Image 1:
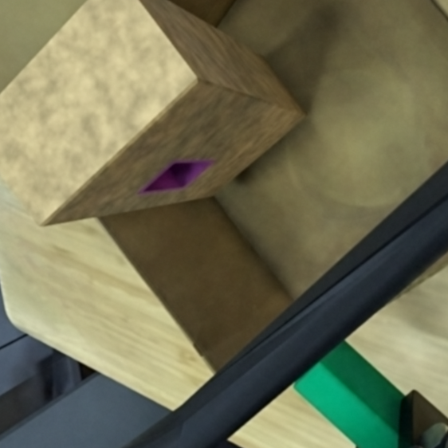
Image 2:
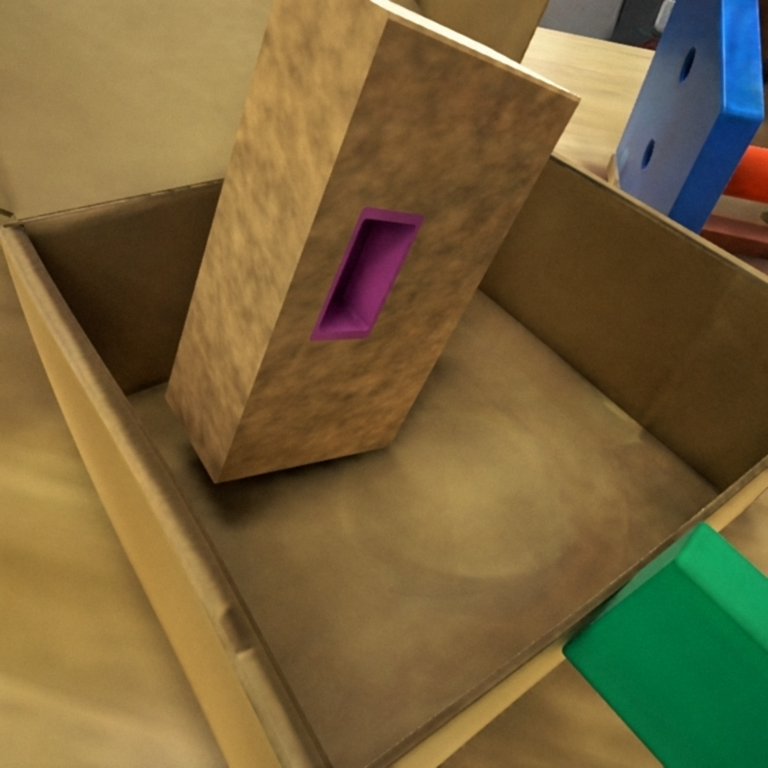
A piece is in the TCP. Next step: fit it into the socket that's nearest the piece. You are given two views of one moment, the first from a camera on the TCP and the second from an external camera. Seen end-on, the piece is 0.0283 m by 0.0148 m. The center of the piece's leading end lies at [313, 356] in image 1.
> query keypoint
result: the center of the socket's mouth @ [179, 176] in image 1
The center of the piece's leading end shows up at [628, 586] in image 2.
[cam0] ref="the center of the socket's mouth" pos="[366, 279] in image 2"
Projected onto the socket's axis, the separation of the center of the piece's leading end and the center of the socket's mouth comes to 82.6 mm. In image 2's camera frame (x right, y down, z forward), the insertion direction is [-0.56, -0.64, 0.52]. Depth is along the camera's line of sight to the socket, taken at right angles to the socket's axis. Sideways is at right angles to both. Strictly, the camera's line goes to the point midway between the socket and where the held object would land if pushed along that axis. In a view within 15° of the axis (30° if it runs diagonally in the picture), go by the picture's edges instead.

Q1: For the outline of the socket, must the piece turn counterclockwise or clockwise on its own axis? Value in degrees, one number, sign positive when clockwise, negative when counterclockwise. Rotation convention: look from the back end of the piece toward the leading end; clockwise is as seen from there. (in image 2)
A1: 2
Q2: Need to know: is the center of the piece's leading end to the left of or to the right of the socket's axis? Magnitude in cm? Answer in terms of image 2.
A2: left, 0.5 cm
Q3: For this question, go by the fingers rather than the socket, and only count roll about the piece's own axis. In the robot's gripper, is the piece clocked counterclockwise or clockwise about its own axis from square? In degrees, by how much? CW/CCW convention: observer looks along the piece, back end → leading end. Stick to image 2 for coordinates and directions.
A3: 0°
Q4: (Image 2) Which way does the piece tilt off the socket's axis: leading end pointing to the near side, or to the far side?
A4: near side
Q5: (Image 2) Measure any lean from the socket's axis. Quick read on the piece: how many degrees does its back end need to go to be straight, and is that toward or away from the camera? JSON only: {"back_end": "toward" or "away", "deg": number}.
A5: {"back_end": "toward", "deg": 10}
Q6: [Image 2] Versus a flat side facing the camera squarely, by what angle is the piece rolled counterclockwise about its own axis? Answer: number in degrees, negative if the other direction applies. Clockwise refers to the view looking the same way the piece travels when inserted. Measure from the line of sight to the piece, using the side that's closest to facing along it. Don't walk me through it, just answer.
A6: 35
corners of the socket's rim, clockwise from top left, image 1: [142, 191], [174, 163], [211, 162], [183, 186]
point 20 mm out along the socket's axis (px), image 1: [211, 219]
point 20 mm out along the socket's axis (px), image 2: [417, 331]
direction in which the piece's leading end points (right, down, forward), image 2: [-0.64, -0.67, 0.36]
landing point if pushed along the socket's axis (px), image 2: [351, 295]
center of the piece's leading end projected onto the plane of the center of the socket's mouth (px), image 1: [180, 179]
